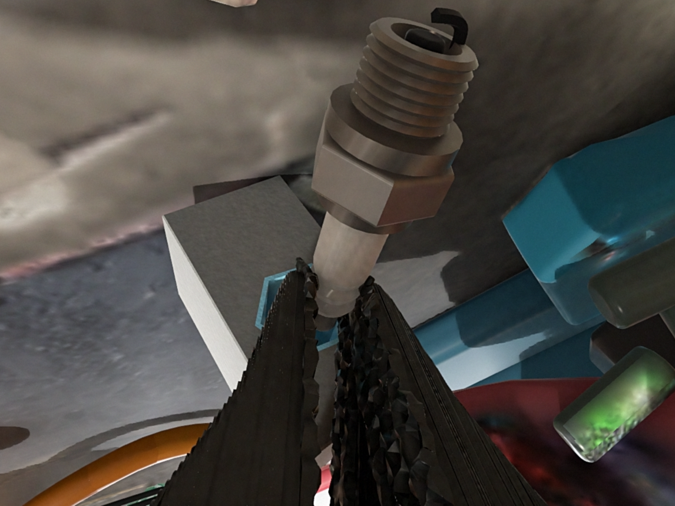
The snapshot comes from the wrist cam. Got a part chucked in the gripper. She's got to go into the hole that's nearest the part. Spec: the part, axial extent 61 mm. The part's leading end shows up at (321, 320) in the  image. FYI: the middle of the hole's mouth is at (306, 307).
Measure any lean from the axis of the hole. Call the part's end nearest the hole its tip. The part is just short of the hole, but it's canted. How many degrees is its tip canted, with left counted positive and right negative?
+2°
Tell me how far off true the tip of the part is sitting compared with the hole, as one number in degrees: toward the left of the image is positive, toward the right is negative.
2°
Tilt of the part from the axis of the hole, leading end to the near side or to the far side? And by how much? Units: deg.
10° to the near side
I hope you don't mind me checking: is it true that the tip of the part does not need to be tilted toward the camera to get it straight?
Yes
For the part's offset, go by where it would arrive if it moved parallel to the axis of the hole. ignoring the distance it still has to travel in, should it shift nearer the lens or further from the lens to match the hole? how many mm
further from the lens, 15.0 mm
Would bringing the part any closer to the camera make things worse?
Yes
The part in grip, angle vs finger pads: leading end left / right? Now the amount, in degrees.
0°
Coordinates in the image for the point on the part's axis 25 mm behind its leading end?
(354, 231)
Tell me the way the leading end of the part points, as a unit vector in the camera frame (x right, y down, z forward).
[-0.28, 0.73, 0.62]
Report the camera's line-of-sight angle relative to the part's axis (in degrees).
38
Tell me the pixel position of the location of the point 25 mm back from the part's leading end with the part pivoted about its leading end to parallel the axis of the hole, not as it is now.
(343, 249)
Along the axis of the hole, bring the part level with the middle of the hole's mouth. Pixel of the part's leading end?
(307, 364)
